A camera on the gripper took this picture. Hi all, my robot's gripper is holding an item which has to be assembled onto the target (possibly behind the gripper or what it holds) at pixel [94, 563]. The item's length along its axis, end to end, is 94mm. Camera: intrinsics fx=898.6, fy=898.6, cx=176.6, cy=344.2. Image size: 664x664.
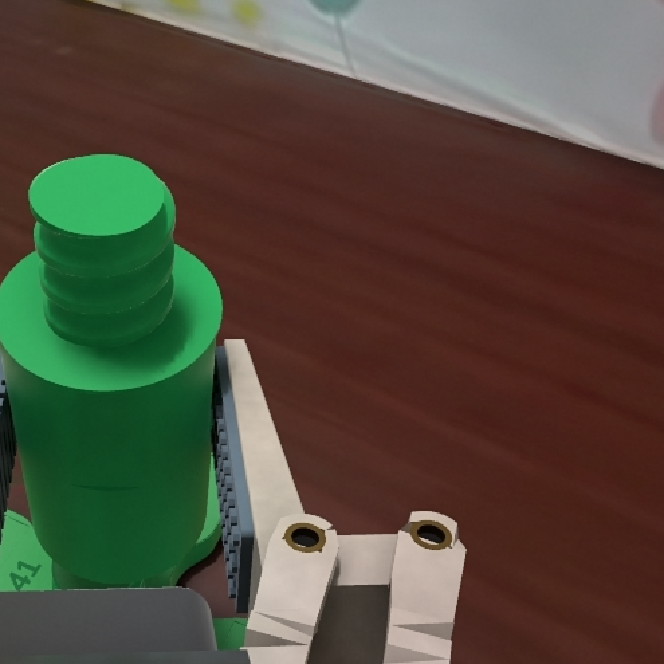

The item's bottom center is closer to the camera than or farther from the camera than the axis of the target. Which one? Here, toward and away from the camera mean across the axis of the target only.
farther
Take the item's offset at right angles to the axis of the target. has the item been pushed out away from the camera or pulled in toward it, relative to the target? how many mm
pushed out away from the camera, 3.9 mm
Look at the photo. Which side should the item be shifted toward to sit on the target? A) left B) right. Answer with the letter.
A
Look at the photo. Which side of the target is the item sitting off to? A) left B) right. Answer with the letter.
B
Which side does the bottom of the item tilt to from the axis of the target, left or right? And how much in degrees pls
2 degrees left
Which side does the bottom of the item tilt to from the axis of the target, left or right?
left
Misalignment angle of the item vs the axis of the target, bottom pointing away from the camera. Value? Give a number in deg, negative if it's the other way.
0
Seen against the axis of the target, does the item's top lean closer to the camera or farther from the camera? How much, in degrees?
0 degrees
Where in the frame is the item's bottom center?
(119, 503)
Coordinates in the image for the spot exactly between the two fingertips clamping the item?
(113, 383)
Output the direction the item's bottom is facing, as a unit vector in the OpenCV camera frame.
[-0.02, 0.68, 0.73]
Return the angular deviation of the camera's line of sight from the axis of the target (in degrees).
30
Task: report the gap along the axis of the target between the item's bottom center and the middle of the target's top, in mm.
19.2
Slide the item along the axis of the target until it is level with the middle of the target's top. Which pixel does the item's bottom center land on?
(123, 545)
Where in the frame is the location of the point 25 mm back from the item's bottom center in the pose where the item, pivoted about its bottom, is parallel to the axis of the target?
(112, 440)
